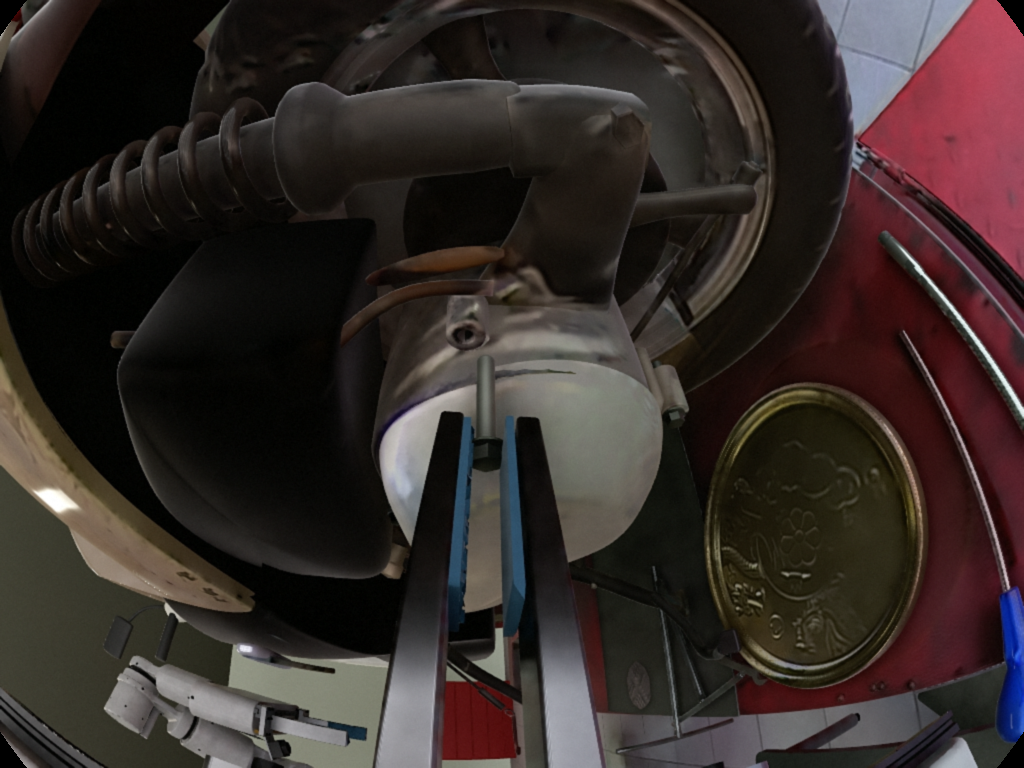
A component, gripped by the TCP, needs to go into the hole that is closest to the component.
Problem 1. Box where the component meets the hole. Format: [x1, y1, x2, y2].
[420, 310, 570, 460]
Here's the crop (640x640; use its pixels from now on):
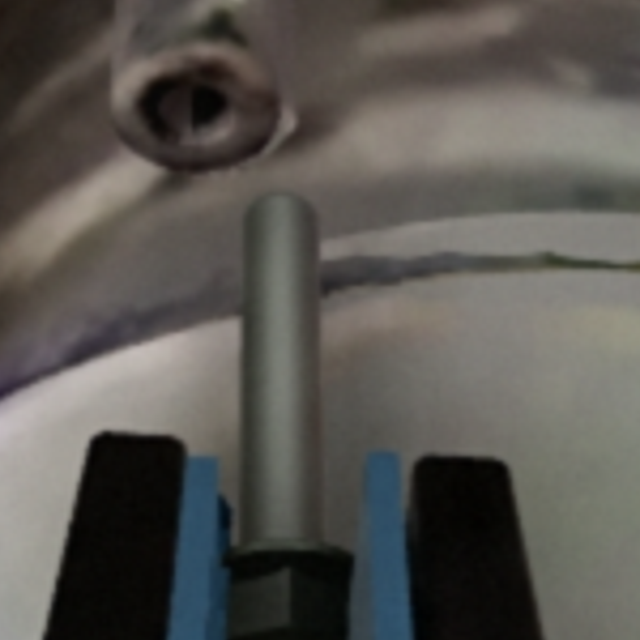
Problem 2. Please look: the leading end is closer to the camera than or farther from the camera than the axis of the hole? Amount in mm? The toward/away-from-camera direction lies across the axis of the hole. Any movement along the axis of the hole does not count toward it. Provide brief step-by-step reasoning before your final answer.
Leading end at (280, 214), hole at (195, 115)
Gap along the axis ≈ 15.6 mm
Pushed straight in, it lands at (279, 79)
Its miss has a component of 37.5 px closer to the camera
Scale that way ≈ 8.56 px/mm
Offset = 37.5 / 8.56 = 4.4 mm
=> Closer, 4.4 mm
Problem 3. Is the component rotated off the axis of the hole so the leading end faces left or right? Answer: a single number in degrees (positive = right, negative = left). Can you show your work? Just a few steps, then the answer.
Leading end at (280, 214)
30 mm back along its center line: (283, 536)
If it were straight, that would be at (285, 536)
The difference has a component of 2.8 px left
At about 14.68 px/mm, that's 2.8 / 14.68 = 0.2 mm
Its rear end leans asin(0.2 / 30) = 0° that way
=> 0
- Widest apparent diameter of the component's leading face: 77 px
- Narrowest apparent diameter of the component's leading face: 52 px
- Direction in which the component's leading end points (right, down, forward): [-0.04, -0.77, 0.64]
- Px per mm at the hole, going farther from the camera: 8.4
